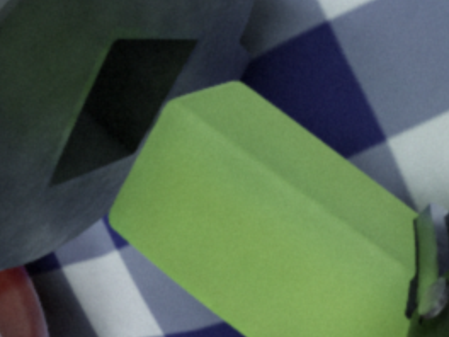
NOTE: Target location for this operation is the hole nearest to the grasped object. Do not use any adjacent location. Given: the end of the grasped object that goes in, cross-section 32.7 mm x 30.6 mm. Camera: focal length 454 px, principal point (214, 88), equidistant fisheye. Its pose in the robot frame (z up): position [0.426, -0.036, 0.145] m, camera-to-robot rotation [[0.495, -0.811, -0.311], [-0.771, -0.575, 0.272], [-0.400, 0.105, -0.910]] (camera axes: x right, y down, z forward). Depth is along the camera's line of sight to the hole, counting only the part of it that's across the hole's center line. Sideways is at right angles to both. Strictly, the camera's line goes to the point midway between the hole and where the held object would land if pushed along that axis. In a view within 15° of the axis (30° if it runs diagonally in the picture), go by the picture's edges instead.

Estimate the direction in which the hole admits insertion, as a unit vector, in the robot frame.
[0.00, 1.00, 0.00]
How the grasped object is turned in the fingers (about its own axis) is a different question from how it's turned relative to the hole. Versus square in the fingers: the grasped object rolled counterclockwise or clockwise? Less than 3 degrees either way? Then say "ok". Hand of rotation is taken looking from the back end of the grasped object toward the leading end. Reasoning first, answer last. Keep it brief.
Across its leading end, its midline runs from (140, 193) to (203, 83)
Square in the fingers, that would run from (139, 193) to (204, 83)
So it's rolled about 1° counterclockwise
So: ok
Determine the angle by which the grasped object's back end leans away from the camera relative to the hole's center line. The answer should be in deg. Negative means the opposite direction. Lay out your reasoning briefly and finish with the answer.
If it were straight, the grasped object would be seen about 74° from end-on
It's seen about 75° from end-on
Its back end leans 75 - 74 = 1° away from the camera, so its leading end points toward the camera
So: 1
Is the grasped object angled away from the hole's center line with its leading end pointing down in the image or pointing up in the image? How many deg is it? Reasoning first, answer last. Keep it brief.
Leading end at (169, 142)
50 mm back along its center line: (360, 287)
If it were straight, that would be at (359, 288)
The difference has a component of 1.8 px up in the image
At about 4.95 px/mm, that's 1.8 / 4.95 = 0.4 mm
Its back end leans asin(0.4 / 50) = 0° that way
So: 0 degrees
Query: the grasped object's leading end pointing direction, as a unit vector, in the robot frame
[0.00, 1.00, 0.01]
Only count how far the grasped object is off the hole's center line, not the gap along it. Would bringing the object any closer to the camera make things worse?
No
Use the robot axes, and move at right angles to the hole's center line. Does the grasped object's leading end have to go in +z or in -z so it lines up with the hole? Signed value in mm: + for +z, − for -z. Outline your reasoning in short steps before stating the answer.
Move down in the image ≈ 0.4 mm, along [-0.88, 0.00, 0.47]
Move away from the camera ≈ -5.4 mm, along [-0.47, 0.00, -0.88]
z: 0.4 × 0.47 + -5.4 × -0.88 = 4.9 mm
So: 4.9
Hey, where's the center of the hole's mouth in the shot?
(126, 108)
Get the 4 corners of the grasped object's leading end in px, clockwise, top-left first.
(166, 95), (231, 75), (171, 174), (101, 217)
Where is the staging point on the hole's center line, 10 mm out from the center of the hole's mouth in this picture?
(161, 138)
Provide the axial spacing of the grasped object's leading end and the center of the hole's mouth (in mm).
10.3 mm
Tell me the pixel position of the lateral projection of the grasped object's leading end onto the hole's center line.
(162, 139)
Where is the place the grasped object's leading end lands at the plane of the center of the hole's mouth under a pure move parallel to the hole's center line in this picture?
(134, 113)
